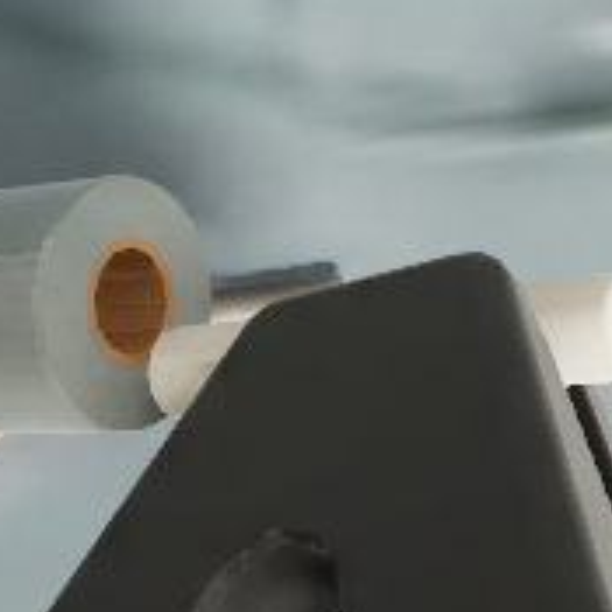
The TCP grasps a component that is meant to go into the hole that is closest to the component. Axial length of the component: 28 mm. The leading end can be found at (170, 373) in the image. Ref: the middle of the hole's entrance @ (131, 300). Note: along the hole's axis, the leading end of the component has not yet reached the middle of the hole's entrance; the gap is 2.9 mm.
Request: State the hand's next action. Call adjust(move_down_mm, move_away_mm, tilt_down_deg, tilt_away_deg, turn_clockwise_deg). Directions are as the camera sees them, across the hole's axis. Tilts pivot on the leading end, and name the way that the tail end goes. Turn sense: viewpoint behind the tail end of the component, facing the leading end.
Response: adjust(-3.8, -0.1, 3, -3, 0)
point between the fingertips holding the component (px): (413, 316)
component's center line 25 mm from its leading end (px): (575, 330)
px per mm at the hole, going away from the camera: 12.6
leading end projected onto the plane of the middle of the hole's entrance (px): (133, 374)
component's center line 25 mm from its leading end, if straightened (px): (566, 366)
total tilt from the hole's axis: 5 deg
